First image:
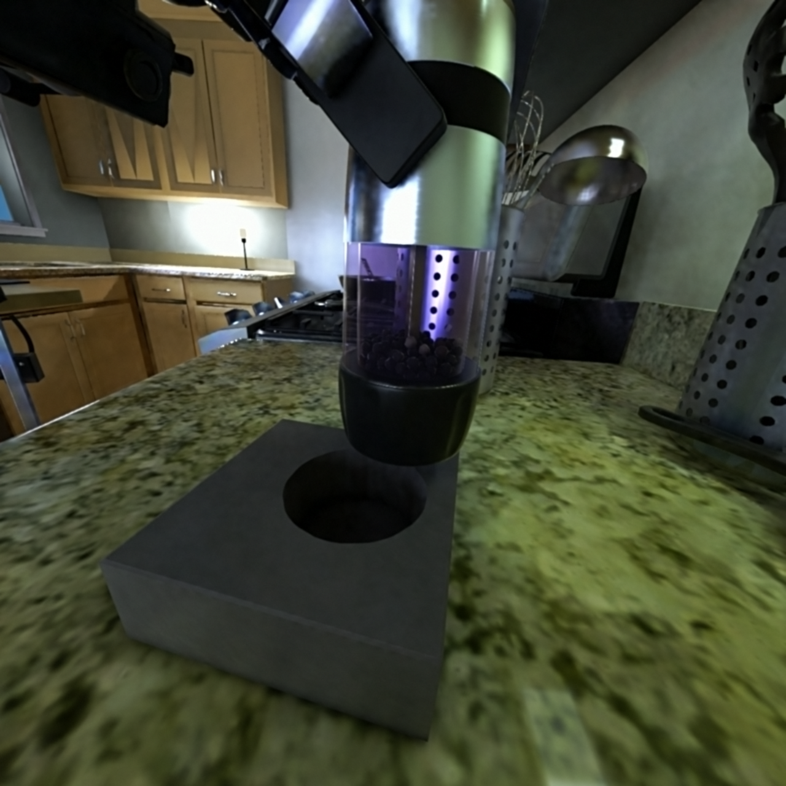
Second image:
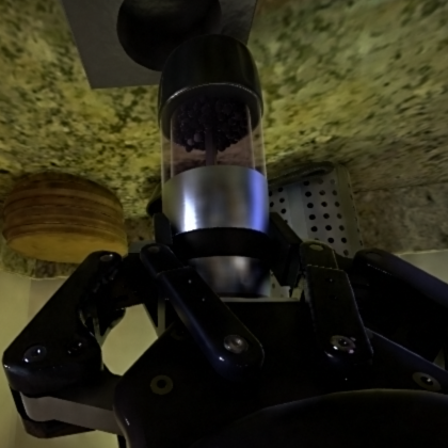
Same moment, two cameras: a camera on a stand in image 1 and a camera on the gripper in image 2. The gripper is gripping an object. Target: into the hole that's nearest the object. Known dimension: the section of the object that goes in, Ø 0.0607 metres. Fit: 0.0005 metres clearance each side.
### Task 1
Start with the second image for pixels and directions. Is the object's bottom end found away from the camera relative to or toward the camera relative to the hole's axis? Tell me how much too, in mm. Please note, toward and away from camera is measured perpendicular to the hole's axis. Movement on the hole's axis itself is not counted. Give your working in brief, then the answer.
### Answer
The second image: leading end at [206, 71], hole at [169, 30]
The first image: leading end at [404, 434], hole at [356, 486]
Let g be the gap along the axis, d the offset away from the second image's camera, and s the offset to the right in the second image
s ≈ 21.0 mm
In the second image it looks 22.9 mm out along the axis: 0.64 g + 0.76 d - 0.06 s = 22.9
In the first image it looks 23.4 mm out along the axis: 0.78 g - 0.15 d + 0.6 s = 23.4
Solving: g = 17.2 mm, d = 17.3 mm
=> away, 17.3 mm
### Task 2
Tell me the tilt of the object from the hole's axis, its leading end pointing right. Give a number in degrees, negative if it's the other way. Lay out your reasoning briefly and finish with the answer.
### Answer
Leading end at [206, 71]
50 mm back along its center line: [210, 142]
If it were straight, that would be at [212, 142]
The difference has a component of 1.5 px left
At about 1.79 px/mm, that's 1.5 / 1.79 = 0.8 mm
Its tail end leans asin(0.8 / 50) = 1° that way, so its leading end points right
=> 1
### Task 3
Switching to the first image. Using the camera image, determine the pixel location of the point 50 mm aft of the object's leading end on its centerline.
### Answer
[412, 328]
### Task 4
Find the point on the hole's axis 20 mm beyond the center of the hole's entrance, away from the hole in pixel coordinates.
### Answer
[357, 447]
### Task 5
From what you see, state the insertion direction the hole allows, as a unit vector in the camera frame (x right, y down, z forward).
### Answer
[-0.06, 0.93, 0.37]
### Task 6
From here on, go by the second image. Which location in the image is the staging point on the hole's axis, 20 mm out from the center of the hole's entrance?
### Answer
[170, 57]
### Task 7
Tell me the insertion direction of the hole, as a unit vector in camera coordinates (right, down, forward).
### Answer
[-0.01, -0.96, 0.29]
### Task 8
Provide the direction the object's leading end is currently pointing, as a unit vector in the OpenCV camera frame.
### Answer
[0.01, -0.96, 0.29]
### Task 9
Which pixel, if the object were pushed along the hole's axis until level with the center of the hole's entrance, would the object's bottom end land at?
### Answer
[205, 50]
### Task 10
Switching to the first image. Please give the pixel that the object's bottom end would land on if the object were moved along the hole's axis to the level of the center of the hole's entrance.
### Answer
[401, 464]
